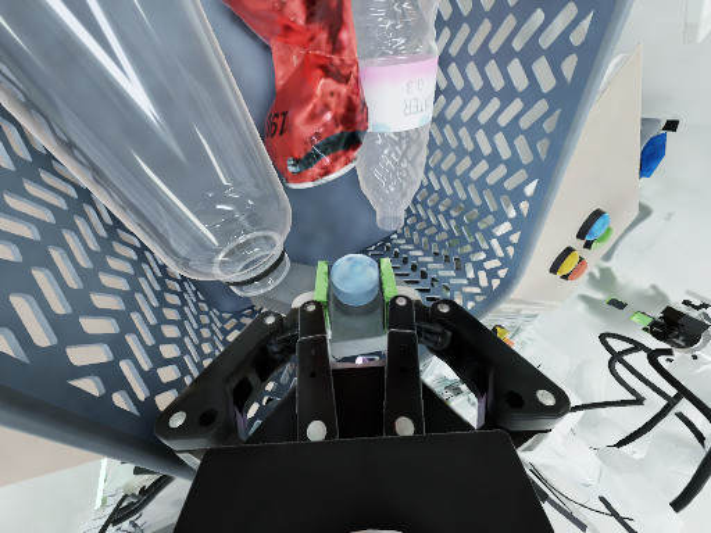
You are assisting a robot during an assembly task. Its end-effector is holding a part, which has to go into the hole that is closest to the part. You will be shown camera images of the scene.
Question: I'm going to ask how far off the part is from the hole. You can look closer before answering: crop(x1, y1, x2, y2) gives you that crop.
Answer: crop(280, 220, 420, 360)
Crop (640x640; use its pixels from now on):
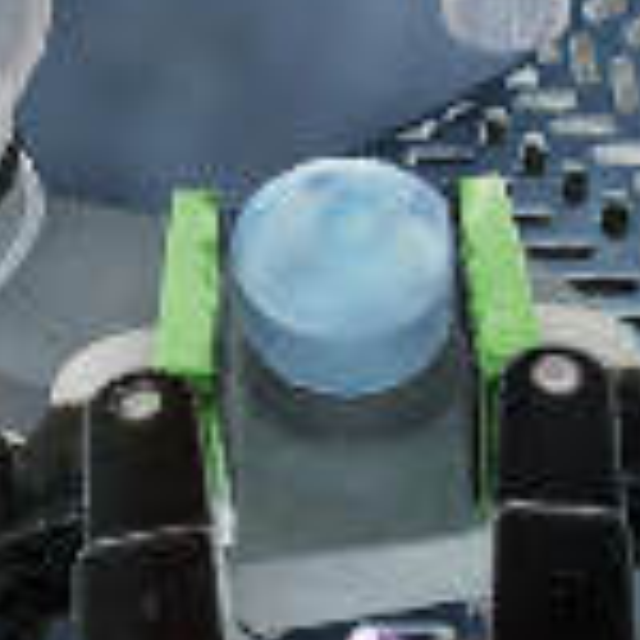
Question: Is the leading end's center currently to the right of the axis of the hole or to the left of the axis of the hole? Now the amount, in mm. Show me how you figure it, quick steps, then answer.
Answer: Leading end at (348, 309), hole at (354, 354)
Gap along the axis ≈ 9.7 mm
Pushed straight in, it lands at (354, 355)
Its miss has a component of 0.1 px to the right
Scale that way ≈ 6.69 px/mm
Offset = 0.1 / 6.69 = 0.0 mm
=> 0.0 mm
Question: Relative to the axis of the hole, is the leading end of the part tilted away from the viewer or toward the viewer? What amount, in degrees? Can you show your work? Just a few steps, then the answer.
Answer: If it were straight, the part would be seen about 45° from end-on
It's seen about 33° from end-on
Its back end leans 45 - 33 = 12° toward the viewer, so its leading end points away from the viewer
=> 12° away
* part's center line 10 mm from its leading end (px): (346, 270)
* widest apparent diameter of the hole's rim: 234 px
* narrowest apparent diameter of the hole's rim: 170 px
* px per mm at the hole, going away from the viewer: 4.9
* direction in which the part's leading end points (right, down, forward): [0.02, 0.62, 0.79]
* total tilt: 13°
